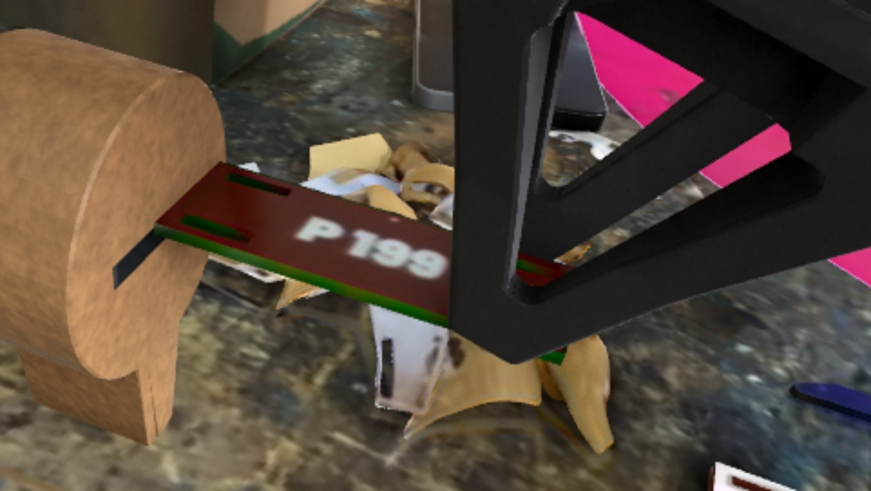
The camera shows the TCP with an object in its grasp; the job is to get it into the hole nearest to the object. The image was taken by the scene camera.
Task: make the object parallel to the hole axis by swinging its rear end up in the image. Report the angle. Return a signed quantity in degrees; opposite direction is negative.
-1
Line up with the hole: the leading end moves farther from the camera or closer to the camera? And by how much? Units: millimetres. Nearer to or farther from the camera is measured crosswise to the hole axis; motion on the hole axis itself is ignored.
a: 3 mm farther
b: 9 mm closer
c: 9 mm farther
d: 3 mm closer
b
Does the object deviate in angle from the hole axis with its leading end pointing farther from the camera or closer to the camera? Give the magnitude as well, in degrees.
0°
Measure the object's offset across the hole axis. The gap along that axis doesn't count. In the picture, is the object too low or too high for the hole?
It's too high in the picture.
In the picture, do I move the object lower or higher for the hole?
Move it lower in the picture.
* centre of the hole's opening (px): [158, 234]
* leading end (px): [188, 195]
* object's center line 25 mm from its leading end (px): [301, 230]
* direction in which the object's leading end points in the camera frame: [-0.93, -0.32, 0.20]
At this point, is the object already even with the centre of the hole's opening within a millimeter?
yes
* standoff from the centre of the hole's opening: 0 mm
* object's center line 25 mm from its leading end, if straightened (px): [301, 231]
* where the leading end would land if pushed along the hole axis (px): [188, 195]
